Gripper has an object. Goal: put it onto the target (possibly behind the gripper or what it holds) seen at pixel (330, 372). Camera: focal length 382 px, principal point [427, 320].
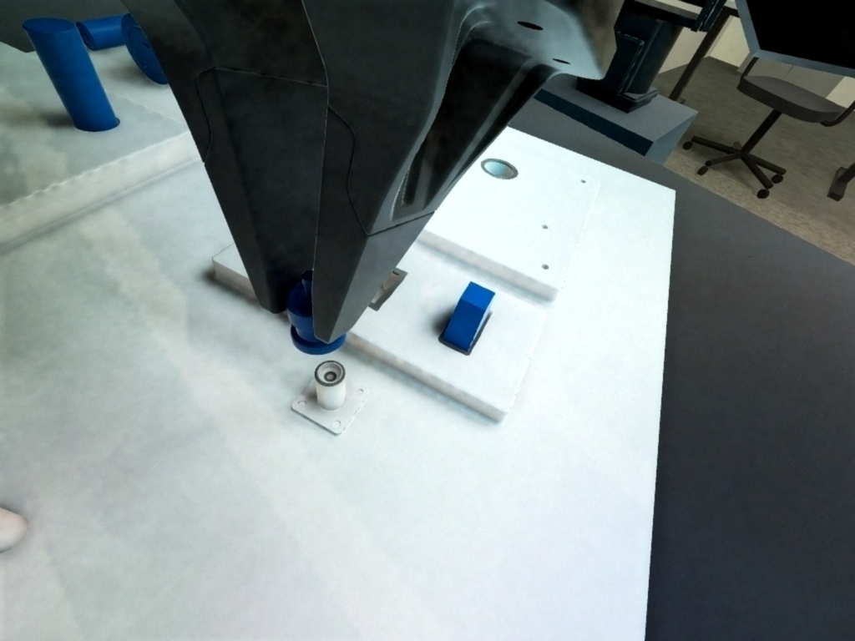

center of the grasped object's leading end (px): [319, 335]
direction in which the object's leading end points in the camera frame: [-0.10, 0.67, 0.74]
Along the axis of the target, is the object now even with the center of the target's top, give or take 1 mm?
no
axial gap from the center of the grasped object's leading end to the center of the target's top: 8.0 mm
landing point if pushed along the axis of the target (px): [321, 351]
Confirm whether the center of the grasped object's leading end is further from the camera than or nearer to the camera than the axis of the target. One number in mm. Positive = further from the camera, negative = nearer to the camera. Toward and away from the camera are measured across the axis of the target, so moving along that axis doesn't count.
7.3
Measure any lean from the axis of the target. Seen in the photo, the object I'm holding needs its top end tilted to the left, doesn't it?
No
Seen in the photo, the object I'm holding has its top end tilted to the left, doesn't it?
Yes
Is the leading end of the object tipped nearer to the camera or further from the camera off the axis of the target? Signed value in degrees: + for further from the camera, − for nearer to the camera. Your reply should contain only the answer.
-3
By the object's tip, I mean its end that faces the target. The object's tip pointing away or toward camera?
toward
